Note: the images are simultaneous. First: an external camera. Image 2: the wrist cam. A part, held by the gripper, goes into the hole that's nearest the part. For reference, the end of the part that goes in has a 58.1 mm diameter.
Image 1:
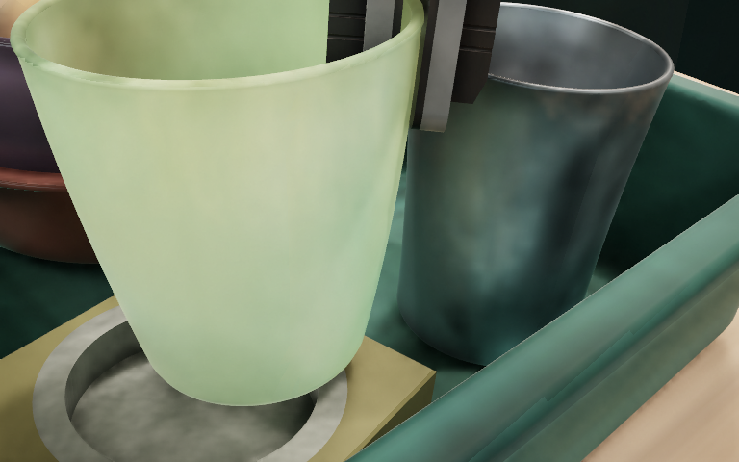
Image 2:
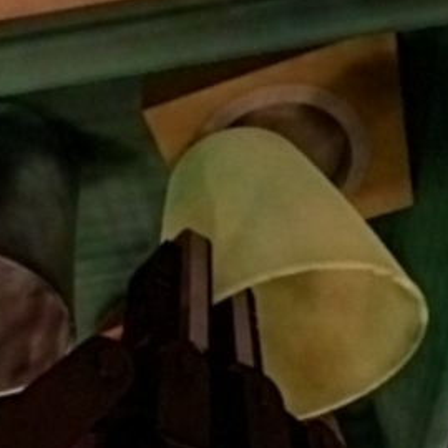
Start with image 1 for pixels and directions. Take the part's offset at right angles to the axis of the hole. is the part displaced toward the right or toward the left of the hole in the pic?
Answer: toward the right
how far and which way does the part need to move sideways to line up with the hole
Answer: 14.7 mm left
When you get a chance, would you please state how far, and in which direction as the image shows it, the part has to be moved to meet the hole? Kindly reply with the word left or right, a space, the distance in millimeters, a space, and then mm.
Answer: left 14.7 mm
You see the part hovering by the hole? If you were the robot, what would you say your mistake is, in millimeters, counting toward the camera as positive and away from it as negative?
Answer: -10.9 mm
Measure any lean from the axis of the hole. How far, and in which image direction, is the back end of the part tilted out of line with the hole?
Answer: 6° to the left
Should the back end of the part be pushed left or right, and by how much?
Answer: Right, 6°
